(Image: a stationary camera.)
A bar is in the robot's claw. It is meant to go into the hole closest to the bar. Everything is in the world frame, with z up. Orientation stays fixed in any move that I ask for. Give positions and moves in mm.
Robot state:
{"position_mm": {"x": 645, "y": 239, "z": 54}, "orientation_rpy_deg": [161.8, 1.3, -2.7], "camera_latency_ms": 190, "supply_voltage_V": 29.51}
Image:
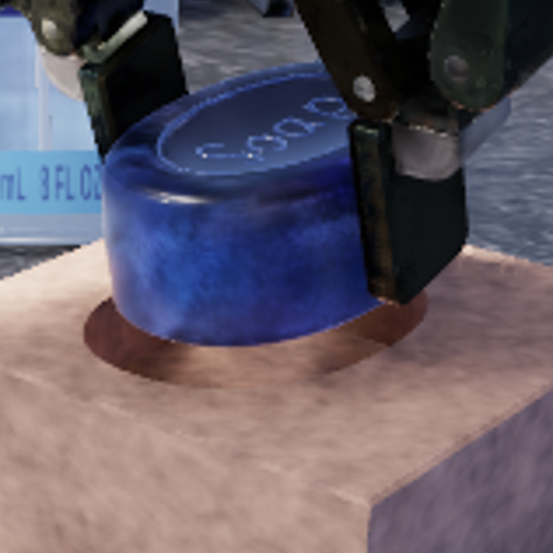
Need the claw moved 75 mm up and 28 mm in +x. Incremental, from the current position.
{"x": 28, "y": 0, "z": 75}
